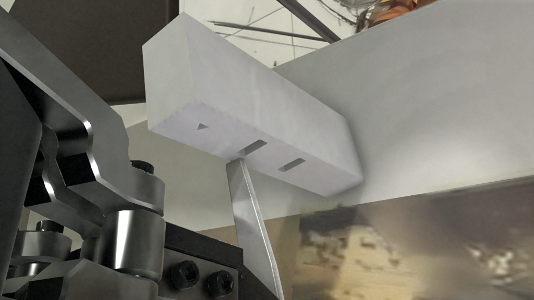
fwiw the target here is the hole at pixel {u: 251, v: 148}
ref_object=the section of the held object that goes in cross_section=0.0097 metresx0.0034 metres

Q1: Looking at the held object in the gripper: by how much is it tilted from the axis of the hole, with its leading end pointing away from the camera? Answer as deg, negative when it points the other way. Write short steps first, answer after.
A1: If it were straight, the held object would be seen about 63° from end-on
It's seen about 60° from end-on
Its rear end leans 63 - 60 = 3° toward the camera, so its leading end points away from the camera
=> 3
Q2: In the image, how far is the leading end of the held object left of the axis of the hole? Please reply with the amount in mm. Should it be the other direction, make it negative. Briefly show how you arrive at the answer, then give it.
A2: Leading end at (234, 161), hole at (251, 148)
Gap along the axis ≈ 0.0 mm
Pushed straight in, it lands at (234, 161)
Its miss has a component of 18.9 px left
Scale that way ≈ 2.91 px/mm
Offset = 18.9 / 2.91 = 6.5 mm
=> 6.5
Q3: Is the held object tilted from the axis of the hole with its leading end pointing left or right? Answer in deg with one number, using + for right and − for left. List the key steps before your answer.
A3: Leading end at (234, 161)
30 mm back along its center line: (252, 241)
If it were straight, that would be at (248, 243)
The difference has a component of 4.1 px right
At about 3.15 px/mm, that's 4.1 / 3.15 = 1.3 mm
Its rear end leans asin(1.3 / 30) = 2° that way, so its leading end points left
=> -2
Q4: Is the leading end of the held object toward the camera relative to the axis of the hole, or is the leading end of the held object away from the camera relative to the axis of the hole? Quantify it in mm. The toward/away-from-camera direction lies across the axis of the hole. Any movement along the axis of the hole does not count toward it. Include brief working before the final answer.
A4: Leading end at (234, 161), hole at (251, 148)
Gap along the axis ≈ 0.0 mm
Pushed straight in, it lands at (234, 161)
Its miss has a component of 10.2 px away from the camera
Scale that way ≈ 1.37 px/mm
Offset = 10.2 / 1.37 = 7.4 mm
=> Away, 7.4 mm
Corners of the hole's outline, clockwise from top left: (235, 153), (259, 139), (268, 143), (244, 156)
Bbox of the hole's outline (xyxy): [235, 139, 268, 156]
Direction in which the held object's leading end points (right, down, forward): [-0.22, -0.83, 0.51]
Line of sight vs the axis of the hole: 61°
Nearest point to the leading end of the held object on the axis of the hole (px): (251, 148)
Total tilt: 4°
